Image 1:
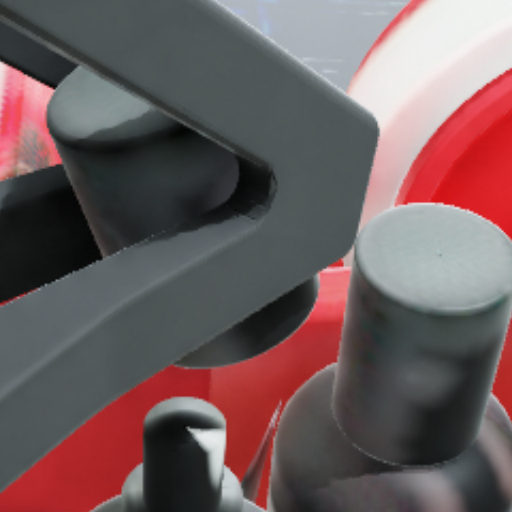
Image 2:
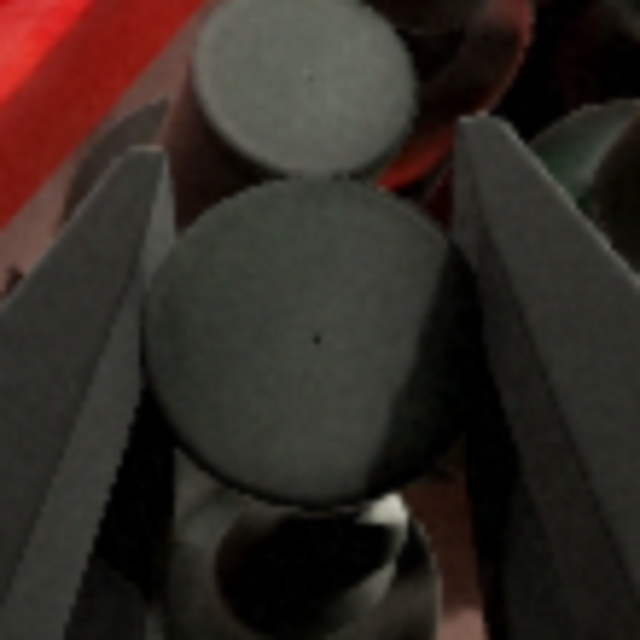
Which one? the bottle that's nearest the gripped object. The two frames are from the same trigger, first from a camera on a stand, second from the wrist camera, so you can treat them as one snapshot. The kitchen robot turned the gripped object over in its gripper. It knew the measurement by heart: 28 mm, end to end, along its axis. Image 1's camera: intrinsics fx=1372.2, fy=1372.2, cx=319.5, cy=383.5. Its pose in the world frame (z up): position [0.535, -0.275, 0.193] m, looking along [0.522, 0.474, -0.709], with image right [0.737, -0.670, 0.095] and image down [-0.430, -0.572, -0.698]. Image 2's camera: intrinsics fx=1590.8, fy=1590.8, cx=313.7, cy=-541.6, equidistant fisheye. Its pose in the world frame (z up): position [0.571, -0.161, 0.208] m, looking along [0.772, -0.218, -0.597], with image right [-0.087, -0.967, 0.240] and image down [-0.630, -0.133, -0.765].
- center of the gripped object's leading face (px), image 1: (228, 306)
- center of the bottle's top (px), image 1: (184, 426)
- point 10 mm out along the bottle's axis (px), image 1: (187, 361)
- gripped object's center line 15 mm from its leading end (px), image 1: (187, 194)
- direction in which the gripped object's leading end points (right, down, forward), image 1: [0.23, 0.72, 0.65]
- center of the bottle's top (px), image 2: (351, 523)
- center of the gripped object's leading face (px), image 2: (316, 384)
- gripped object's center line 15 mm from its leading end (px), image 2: (315, 363)
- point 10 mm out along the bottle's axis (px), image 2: (386, 493)
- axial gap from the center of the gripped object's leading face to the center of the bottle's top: 9.6 mm
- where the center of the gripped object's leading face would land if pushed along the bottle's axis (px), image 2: (287, 419)
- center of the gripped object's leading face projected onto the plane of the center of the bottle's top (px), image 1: (224, 368)
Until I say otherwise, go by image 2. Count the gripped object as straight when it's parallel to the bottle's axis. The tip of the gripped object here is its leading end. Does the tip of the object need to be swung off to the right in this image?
No.
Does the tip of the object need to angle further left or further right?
Further left
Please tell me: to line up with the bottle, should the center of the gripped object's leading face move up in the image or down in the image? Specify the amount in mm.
8.7 mm down
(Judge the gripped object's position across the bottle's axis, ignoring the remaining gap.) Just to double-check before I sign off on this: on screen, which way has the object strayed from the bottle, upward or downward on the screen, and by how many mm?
Upward, 8.7 mm
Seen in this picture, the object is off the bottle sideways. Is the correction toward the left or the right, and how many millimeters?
Toward the right, 5.1 mm
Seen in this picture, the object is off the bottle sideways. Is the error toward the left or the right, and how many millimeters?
Toward the left, 5.1 mm
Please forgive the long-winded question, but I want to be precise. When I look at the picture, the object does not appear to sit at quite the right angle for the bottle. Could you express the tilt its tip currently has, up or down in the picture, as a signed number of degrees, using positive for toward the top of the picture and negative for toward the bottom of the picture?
+13.1°
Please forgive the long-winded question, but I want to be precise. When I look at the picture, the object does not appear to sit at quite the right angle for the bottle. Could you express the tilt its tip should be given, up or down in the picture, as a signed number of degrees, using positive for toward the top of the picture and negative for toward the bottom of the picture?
-13.1°
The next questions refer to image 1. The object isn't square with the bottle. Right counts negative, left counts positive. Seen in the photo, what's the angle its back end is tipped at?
18.9°
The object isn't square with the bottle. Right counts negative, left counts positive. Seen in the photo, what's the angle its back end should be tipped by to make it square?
-18.9°
